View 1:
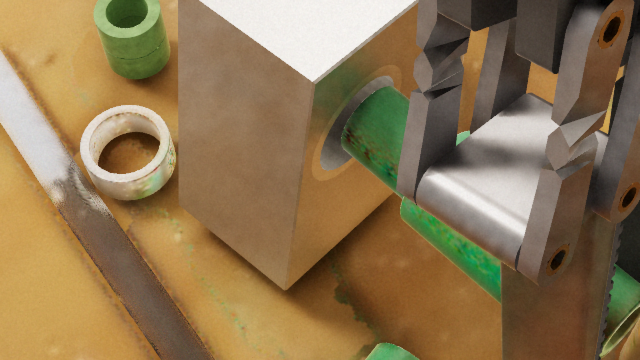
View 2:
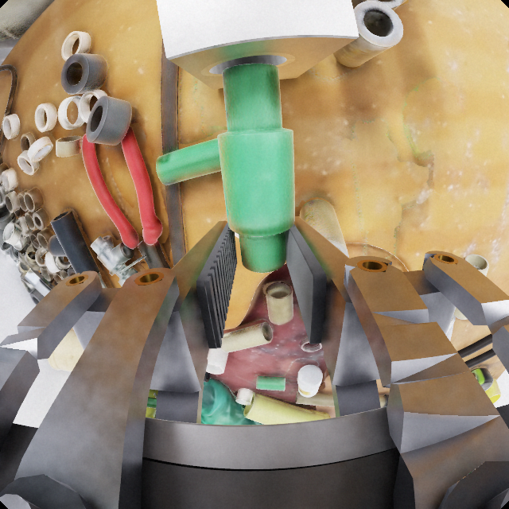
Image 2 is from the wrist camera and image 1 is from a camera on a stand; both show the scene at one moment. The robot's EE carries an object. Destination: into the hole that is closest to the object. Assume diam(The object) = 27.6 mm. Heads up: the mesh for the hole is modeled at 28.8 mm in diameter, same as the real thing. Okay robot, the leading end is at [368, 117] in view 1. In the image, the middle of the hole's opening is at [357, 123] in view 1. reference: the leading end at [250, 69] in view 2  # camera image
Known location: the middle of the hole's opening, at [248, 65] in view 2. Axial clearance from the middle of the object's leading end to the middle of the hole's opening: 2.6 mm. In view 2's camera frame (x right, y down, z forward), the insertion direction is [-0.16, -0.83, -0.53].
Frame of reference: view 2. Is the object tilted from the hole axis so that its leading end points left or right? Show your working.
Leading end at [250, 69]
50 mm back along its center line: [259, 196]
If it were straight, that would be at [270, 194]
The difference has a component of 11.0 px left
At about 2.5 px/mm, that's 11.0 / 2.5 = 4.4 mm
Its rear end leans asin(4.4 / 50) = 5° that way, so its leading end points right
Final answer: right
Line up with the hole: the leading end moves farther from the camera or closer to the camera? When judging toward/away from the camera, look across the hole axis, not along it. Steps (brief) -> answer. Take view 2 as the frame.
View 2: leading end at [250, 69], hole at [248, 65]
View 1: leading end at [368, 117], hole at [357, 123]
Let g be the gap along the axis, d the offset away from view 2's camera, and s the offset to the right in view 2
s ≈ 0.5 mm
In view 2 it looks 1.7 mm out along the axis: 0.98 g + 0.2 d = 1.7
In view 1 it looks -2.8 mm across the axis (down is positive): 0.56 d - 0.83 s = -2.8
Solving: g = 2.6 mm, d = -4.3 mm
Final answer: farther
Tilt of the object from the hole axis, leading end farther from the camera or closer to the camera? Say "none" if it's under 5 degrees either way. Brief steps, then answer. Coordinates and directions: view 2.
If it were straight, the object would be seen about 79° from end-on
It's seen about 78° from end-on
Its rear end leans 79 - 78 = 1° closer to the camera, so its leading end points farther from the camera
Final answer: none
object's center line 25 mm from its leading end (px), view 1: [441, 178]
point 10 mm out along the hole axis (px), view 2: [252, 89]
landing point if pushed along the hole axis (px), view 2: [249, 62]
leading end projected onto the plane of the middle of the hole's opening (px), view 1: [360, 112]
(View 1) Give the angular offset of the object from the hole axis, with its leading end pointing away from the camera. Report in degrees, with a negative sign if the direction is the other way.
4
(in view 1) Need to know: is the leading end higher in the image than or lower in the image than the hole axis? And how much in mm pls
2.8 mm higher
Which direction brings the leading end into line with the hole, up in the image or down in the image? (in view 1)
down
